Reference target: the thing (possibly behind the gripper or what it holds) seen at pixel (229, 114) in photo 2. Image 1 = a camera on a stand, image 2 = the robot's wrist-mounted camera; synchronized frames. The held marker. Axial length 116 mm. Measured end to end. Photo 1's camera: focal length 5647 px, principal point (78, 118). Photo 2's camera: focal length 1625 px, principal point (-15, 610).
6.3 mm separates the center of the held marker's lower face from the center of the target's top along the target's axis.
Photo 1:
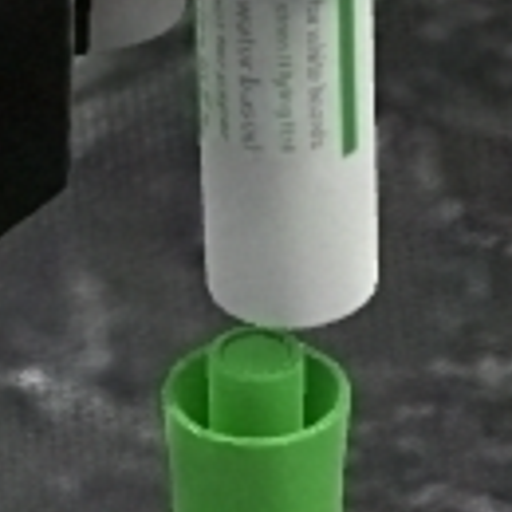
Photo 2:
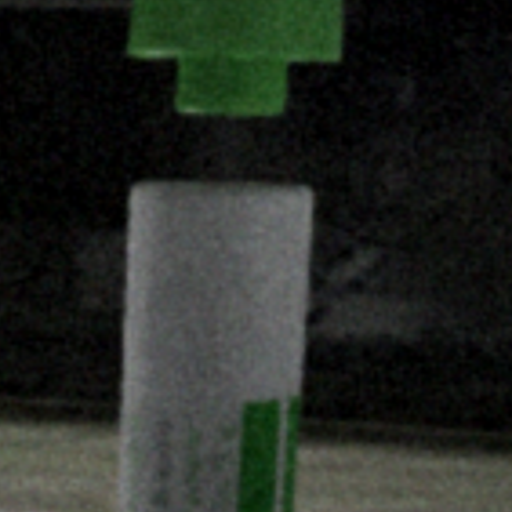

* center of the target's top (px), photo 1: (255, 350)
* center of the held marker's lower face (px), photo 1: (292, 283)
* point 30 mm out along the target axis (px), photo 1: (251, 96)
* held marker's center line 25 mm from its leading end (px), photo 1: (284, 70)
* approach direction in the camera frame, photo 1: [0.03, 0.84, 0.54]
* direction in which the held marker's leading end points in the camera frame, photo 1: [0.05, 0.84, 0.54]
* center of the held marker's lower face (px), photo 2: (221, 184)
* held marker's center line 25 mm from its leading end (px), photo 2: (208, 448)
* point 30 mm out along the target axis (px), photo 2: (207, 443)
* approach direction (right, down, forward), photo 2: [0.03, -0.95, -0.30]
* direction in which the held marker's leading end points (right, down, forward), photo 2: [0.01, -0.96, -0.29]
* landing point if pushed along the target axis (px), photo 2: (226, 113)
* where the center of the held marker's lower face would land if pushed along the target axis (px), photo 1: (293, 335)
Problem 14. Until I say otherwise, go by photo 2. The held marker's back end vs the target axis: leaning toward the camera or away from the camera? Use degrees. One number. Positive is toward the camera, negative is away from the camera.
+1
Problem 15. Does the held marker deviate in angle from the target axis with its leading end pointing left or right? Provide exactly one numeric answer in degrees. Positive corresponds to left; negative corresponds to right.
+1
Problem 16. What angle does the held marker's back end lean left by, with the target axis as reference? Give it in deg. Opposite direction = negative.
-1
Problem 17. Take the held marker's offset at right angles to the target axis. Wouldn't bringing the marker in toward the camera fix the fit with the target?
Yes
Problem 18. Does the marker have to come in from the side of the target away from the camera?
Yes
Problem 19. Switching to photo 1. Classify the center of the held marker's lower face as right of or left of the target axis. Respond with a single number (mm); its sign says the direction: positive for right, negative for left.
+4
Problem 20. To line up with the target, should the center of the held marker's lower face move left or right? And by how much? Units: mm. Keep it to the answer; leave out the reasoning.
left, 4 mm
